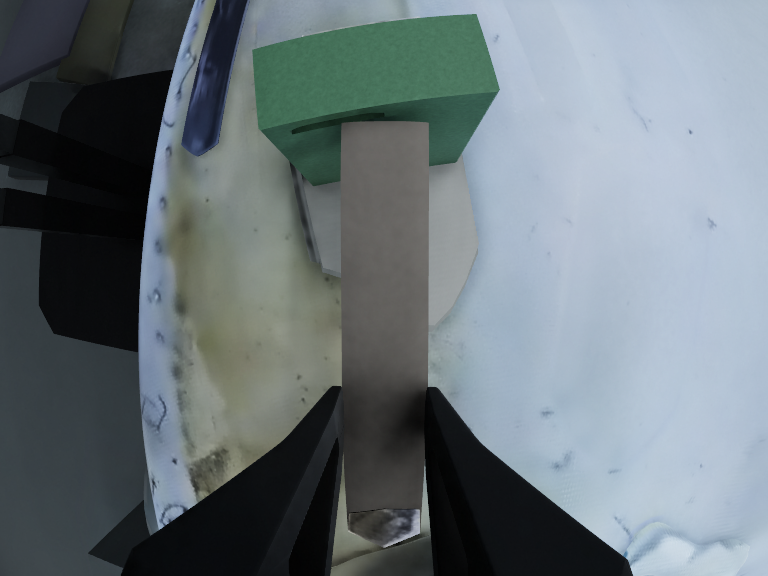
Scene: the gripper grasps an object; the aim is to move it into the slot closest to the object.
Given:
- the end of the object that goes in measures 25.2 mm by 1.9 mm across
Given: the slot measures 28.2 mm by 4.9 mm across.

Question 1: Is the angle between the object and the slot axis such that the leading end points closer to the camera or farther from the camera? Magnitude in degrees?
Closer, 1°

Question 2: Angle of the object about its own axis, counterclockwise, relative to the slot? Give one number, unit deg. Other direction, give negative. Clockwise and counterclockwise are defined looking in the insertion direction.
0

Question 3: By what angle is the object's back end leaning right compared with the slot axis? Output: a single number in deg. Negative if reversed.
-10

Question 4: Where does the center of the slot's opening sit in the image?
(336, 121)

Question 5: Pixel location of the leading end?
(385, 122)

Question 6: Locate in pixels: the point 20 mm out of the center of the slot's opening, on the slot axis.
(346, 186)

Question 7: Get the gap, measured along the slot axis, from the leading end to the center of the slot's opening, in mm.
2.9 mm

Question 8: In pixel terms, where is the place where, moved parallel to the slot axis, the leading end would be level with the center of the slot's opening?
(383, 113)

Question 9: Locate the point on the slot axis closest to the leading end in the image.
(338, 130)
